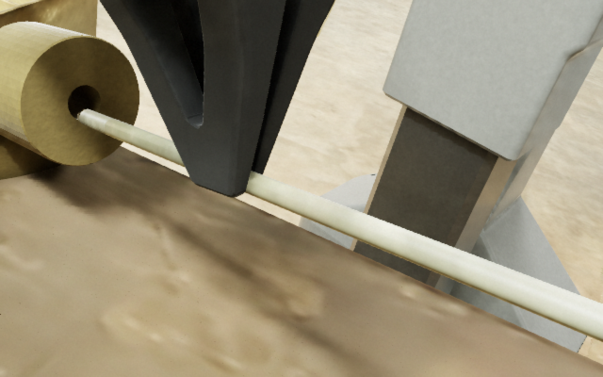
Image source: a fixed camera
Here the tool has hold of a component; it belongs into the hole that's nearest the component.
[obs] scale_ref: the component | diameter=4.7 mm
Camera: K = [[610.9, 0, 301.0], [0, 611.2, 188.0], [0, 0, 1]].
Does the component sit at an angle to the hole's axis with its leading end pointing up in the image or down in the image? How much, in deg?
0.1° down
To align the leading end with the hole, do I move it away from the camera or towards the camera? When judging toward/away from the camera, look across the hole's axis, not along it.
Away
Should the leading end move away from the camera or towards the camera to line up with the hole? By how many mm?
1.8 mm away
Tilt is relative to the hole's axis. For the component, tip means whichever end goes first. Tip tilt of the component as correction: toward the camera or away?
As correction, the tip should be tilted 2.8° toward the camera.
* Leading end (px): x=82, y=115
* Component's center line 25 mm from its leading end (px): x=130, y=134
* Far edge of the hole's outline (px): x=99, y=108
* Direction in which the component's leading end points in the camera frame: [-0.72, -0.27, 0.64]
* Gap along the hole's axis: 3.9 mm
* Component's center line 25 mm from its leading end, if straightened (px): x=134, y=136
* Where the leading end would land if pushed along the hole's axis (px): x=74, y=112
